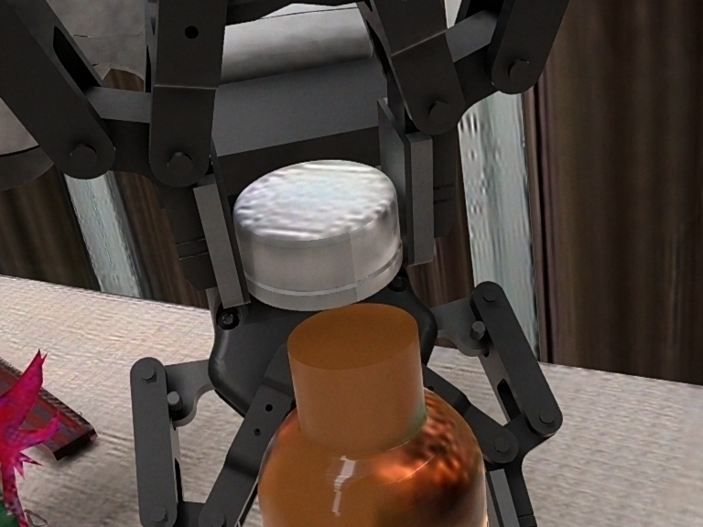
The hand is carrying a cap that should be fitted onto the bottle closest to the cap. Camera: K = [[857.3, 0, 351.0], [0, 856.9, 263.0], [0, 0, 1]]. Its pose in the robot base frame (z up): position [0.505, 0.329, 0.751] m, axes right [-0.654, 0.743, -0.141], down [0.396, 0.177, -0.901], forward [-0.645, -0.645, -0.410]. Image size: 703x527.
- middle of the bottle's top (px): [351, 334]
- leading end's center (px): [321, 262]
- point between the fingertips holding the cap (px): [319, 247]
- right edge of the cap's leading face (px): [402, 250]
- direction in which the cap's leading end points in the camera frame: [0.11, 0.83, 0.55]
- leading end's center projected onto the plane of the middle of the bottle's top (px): [333, 331]
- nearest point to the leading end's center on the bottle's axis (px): [340, 264]
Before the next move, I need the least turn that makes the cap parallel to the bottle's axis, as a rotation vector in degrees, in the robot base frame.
[7, -6, 0]
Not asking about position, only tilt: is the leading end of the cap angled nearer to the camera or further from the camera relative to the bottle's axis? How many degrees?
9.2° further
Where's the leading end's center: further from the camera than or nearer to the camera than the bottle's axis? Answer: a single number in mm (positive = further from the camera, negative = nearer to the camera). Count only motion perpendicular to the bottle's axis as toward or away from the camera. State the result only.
3
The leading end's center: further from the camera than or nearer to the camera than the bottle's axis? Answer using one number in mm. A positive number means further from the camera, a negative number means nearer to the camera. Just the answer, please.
3
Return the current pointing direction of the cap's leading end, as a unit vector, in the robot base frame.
[-0.10, -0.13, -0.99]
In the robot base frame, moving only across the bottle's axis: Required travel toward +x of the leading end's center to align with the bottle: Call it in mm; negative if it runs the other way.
-1
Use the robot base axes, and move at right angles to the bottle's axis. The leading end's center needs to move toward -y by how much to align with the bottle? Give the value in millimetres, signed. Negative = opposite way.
-5
